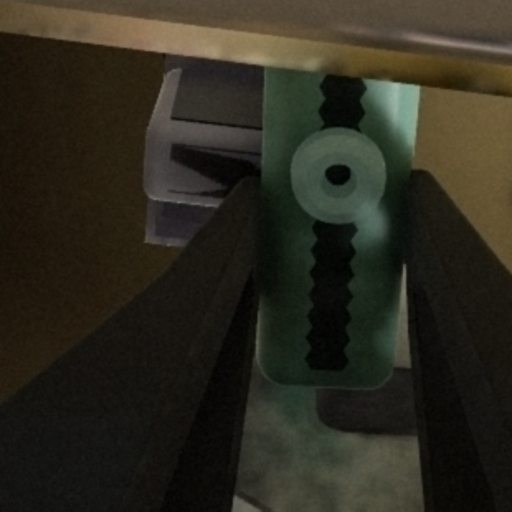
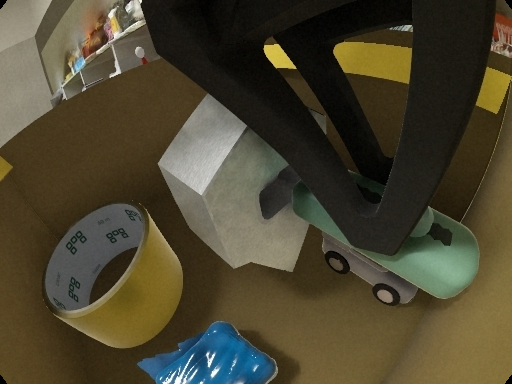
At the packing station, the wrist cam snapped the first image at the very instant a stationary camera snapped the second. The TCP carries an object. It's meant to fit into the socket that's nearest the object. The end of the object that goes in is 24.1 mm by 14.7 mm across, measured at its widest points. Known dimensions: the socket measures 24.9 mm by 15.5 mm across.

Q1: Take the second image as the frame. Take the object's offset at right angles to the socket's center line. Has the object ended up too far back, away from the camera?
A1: Yes
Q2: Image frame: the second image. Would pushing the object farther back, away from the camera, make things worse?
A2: Yes
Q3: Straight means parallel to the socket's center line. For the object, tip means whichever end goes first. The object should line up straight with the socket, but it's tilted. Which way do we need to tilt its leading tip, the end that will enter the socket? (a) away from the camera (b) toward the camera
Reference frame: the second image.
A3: a
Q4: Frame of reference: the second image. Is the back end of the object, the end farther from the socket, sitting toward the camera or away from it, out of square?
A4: Away from it
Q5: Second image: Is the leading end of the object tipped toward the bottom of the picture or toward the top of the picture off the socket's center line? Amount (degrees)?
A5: 3° up
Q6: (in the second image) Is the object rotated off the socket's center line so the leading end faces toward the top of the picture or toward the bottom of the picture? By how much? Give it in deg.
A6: 3° up
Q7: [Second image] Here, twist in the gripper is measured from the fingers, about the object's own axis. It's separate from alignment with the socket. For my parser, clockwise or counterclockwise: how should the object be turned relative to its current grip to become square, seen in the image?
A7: clockwise
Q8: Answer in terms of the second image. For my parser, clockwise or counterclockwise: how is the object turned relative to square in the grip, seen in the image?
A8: counterclockwise
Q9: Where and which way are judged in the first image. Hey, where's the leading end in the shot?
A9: [323, 370]
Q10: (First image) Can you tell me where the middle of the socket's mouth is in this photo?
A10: [388, 398]
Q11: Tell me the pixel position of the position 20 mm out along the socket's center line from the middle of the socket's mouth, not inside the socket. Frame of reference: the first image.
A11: [397, 296]
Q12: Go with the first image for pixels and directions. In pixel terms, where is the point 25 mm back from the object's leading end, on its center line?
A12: [331, 240]
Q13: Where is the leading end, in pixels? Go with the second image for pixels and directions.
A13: [305, 183]
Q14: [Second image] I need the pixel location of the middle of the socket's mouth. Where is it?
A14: [285, 187]
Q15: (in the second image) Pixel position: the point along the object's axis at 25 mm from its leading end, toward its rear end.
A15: [363, 212]
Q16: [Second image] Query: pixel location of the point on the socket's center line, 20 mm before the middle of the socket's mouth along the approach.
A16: [336, 210]
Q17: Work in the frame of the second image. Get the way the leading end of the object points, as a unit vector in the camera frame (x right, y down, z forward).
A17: [-0.70, -0.40, 0.59]
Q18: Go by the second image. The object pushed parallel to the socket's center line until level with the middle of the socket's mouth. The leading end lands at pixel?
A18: [304, 183]
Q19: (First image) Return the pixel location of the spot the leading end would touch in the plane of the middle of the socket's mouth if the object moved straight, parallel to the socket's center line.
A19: [323, 373]
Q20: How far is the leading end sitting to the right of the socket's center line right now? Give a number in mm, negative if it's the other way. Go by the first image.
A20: -12
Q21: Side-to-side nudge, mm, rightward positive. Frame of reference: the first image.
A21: 12 mm
